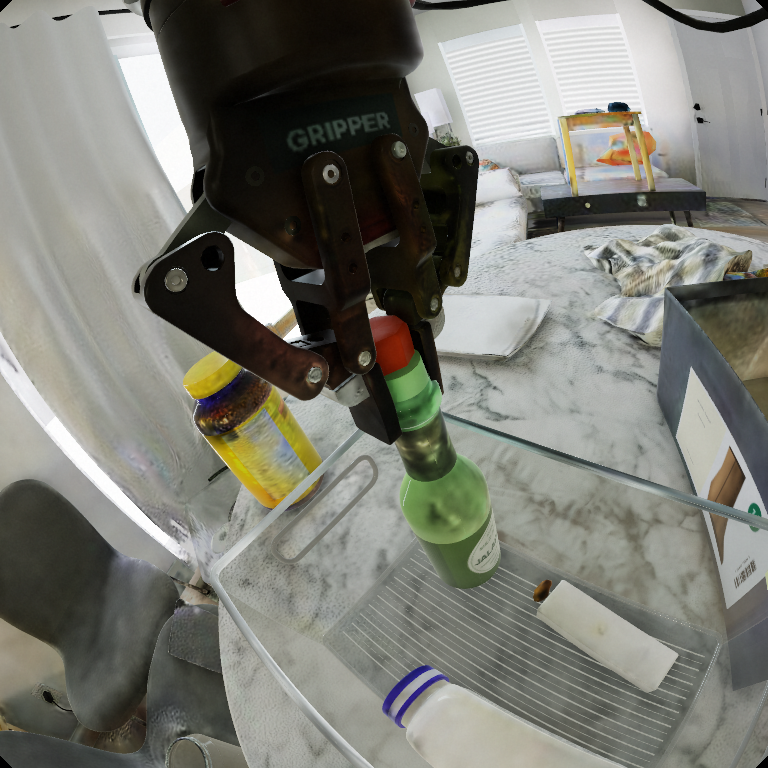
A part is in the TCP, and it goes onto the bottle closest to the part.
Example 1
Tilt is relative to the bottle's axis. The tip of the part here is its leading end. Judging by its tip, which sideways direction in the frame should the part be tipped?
Right
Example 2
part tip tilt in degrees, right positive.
-4
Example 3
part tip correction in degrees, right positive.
4
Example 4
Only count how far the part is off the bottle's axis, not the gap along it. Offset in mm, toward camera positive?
-3 mm
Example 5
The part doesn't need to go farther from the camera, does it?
No, it doesn't.
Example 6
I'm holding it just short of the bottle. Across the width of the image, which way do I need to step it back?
To the right.
